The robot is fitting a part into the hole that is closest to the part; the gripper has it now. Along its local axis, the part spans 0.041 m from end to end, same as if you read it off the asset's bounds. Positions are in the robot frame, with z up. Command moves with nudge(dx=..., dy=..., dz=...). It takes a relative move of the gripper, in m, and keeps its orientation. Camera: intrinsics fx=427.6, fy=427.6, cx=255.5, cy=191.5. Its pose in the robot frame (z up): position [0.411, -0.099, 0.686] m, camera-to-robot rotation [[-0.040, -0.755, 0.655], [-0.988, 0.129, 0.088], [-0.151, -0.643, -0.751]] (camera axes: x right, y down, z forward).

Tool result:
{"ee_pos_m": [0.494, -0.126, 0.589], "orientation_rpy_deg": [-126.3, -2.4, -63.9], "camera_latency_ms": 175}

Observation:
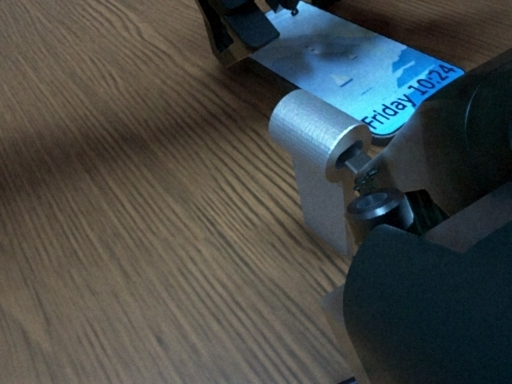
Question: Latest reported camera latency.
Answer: 175 ms
